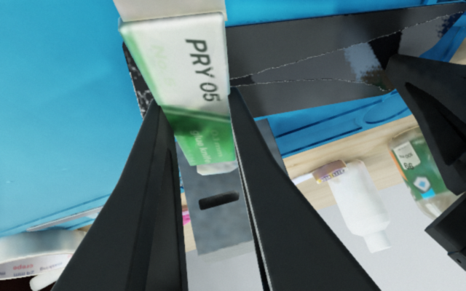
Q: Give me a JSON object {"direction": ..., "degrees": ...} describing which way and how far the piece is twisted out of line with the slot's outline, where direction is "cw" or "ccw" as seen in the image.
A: {"direction": "cw", "degrees": 7}

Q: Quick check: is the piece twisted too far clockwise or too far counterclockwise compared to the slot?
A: clockwise

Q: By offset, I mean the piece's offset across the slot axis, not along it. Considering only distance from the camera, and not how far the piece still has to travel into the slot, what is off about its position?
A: It is too far from the camera

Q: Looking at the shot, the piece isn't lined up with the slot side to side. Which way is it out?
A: Right
